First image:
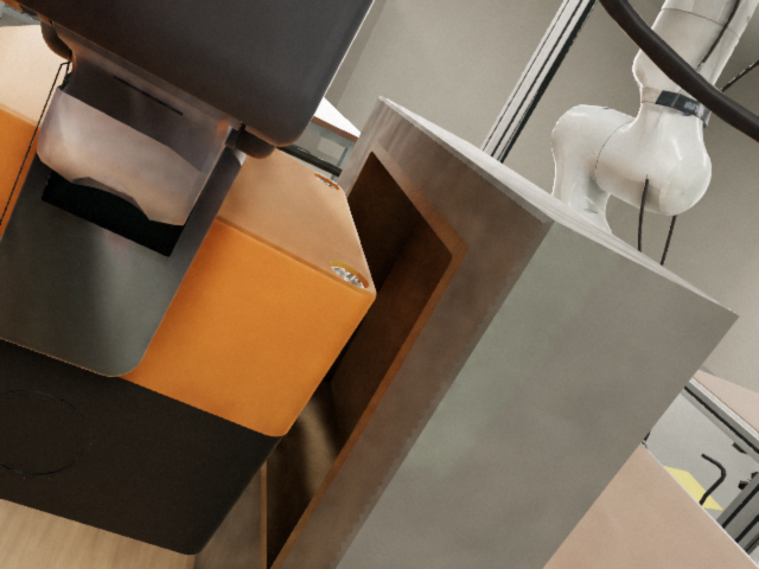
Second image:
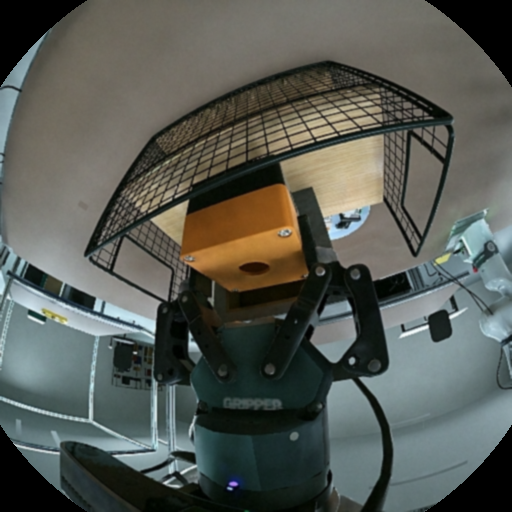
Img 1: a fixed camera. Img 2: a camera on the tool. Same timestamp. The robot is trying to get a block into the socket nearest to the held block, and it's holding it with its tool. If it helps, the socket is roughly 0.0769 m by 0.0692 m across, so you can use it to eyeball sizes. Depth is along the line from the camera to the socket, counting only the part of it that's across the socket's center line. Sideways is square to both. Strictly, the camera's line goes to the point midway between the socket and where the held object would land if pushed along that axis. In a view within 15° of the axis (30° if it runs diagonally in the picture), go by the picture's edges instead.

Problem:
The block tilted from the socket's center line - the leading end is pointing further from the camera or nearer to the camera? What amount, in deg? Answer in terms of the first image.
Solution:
1° further
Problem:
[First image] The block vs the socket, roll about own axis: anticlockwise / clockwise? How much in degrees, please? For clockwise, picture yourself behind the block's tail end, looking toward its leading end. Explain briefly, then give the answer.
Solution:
Across its leading end, its midline runs from [223, 444] to [359, 231]
Matched to the socket, that would run from [223, 446] to [359, 230]
So it's rolled about 1° clockwise
Final answer: 1° clockwise
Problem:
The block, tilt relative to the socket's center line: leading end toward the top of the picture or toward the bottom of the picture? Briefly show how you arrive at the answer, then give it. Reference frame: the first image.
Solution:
Leading end at [287, 345]
20 mm back along its center line: [207, 308]
If it were straight, that would be at [203, 315]
The difference has a component of 7.8 px toward the top of the picture
At about 4.57 px/mm, that's 7.8 / 4.57 = 1.7 mm
Its tail end leans asin(1.7 / 20) = 5° that way, so its leading end points toward the bottom of the picture
Final answer: Down
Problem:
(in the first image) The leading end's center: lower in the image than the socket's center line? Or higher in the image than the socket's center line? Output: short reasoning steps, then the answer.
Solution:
Leading end at [287, 345], socket at [328, 325]
Gap along the axis ≈ 5.3 mm
Pushed straight in, it lands at [308, 352]
Its miss has a component of 32.7 px toward the bottom of the picture
Scale that way ≈ 4.38 px/mm
Offset = 32.7 / 4.38 = 7.5 mm
Final answer: Lower
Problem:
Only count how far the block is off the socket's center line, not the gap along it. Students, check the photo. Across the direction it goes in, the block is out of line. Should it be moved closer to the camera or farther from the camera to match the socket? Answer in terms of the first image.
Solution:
Closer
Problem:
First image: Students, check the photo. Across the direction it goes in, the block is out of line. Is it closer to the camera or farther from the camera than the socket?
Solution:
Farther
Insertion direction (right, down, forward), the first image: [0.87, 0.36, 0.33]
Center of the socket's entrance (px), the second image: [266, 266]
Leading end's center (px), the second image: [267, 252]
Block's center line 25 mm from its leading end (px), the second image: [257, 239]
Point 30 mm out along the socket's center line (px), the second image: [253, 249]
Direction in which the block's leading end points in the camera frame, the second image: [0.36, 0.43, 0.83]
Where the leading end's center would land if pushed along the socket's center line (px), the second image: [269, 255]
